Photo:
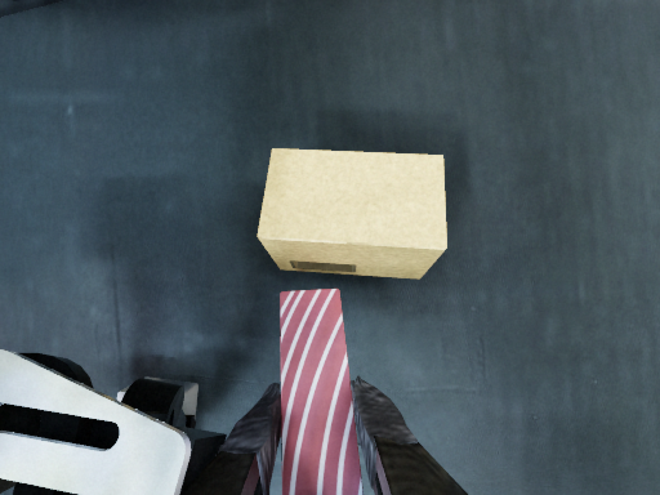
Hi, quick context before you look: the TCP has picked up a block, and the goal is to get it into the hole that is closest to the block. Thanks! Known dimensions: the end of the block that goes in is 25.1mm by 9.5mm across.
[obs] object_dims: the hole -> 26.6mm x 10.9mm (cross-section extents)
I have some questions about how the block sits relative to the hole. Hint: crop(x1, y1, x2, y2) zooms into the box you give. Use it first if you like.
crop(110, 115, 490, 495)
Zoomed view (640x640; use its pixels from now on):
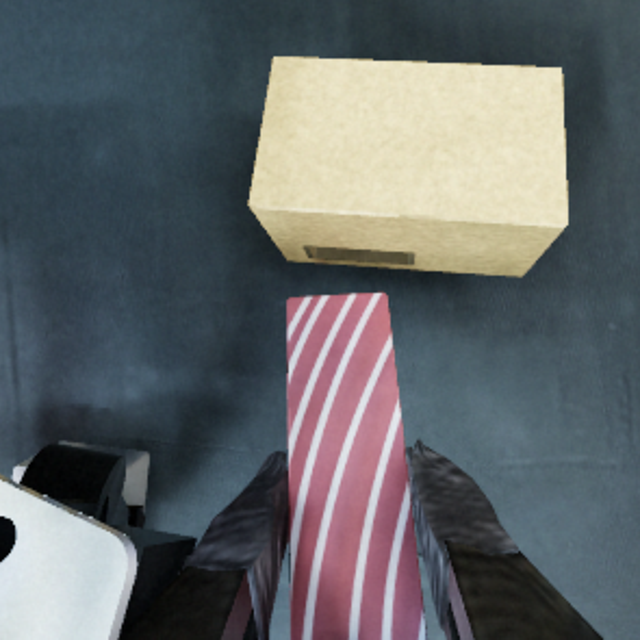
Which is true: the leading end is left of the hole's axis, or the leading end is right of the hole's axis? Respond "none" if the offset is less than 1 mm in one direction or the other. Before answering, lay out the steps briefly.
Leading end at (337, 301), hole at (359, 255)
Gap along the axis ≈ 13.2 mm
Pushed straight in, it lands at (342, 252)
Its miss has a component of 17.6 px left
Scale that way ≈ 3.75 px/mm
Offset = 17.6 / 3.75 = 4.7 mm
=> left
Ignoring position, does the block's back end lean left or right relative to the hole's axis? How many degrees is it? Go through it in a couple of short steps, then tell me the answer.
Leading end at (337, 301)
50 mm back along its center line: (351, 520)
If it were straight, that would be at (314, 519)
The difference has a component of 36.0 px right
At about 4.63 px/mm, that's 36.0 / 4.63 = 7.8 mm
Its back end leans asin(7.8 / 50) = 9° that way, so its leading end points left
=> right, 9°
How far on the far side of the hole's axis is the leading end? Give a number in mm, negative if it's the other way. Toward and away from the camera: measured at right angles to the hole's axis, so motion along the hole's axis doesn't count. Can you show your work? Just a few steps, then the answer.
Leading end at (337, 301), hole at (359, 255)
Gap along the axis ≈ 13.2 mm
Pushed straight in, it lands at (342, 252)
Its miss has a component of 1.1 px towards the camera
Scale that way ≈ 1.04 px/mm
Offset = 1.1 / 1.04 = 1.1 mm
=> -1.1
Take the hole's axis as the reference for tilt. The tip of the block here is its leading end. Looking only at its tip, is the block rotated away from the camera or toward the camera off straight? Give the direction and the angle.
Away from the camera, 16°
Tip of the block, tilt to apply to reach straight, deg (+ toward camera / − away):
16°
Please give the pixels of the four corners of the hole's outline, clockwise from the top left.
(307, 246), (409, 253), (409, 264), (313, 258)
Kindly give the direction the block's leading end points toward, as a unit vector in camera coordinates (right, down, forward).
[-0.09, -0.81, 0.57]
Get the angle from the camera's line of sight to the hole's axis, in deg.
74°
